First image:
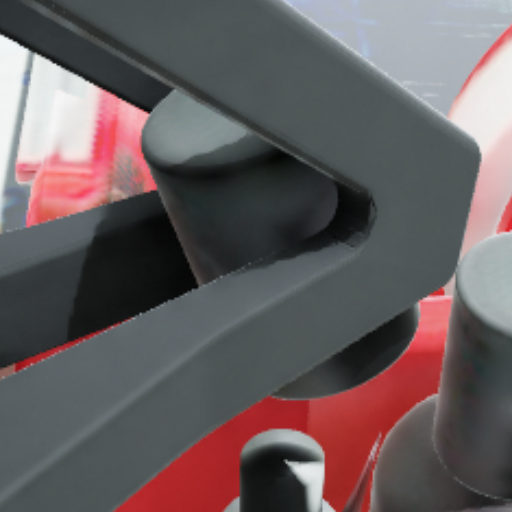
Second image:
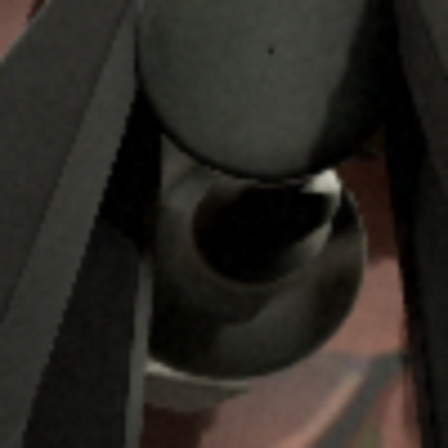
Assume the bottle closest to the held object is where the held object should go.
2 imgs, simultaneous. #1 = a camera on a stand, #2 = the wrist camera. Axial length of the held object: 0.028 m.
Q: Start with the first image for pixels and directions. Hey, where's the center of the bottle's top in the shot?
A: [282, 459]

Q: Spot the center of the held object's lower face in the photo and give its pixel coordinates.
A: [327, 335]

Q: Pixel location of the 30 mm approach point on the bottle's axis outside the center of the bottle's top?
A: [290, 236]

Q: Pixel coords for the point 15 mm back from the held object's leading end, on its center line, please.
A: [285, 221]

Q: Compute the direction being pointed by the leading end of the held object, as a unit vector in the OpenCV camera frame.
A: [0.23, 0.72, 0.65]

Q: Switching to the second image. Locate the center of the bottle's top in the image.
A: [297, 192]

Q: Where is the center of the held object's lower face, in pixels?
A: [270, 85]

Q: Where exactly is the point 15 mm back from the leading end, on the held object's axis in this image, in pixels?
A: [270, 69]

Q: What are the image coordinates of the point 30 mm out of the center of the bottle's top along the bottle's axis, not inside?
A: [393, 110]

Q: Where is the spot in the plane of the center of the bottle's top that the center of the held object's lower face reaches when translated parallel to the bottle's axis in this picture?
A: [248, 112]

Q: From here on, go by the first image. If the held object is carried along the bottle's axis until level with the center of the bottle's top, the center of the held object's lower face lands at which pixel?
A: [323, 399]

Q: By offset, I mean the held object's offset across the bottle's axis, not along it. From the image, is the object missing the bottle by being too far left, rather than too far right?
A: No

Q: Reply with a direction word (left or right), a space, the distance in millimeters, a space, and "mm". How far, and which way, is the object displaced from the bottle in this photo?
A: right 4.1 mm

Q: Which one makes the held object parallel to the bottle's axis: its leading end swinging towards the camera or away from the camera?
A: Away

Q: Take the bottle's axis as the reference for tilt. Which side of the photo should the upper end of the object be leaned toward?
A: The right.

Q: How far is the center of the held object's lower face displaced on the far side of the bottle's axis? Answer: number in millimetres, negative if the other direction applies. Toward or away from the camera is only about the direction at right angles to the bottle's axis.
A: 9.3

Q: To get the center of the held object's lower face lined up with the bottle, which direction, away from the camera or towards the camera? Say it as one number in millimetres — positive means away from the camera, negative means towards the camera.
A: -9.3

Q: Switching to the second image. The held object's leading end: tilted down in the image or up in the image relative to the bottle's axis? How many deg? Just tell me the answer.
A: 13.1° up

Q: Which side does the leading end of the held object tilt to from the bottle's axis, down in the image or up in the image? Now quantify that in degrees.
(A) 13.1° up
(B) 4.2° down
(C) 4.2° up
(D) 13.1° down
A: A
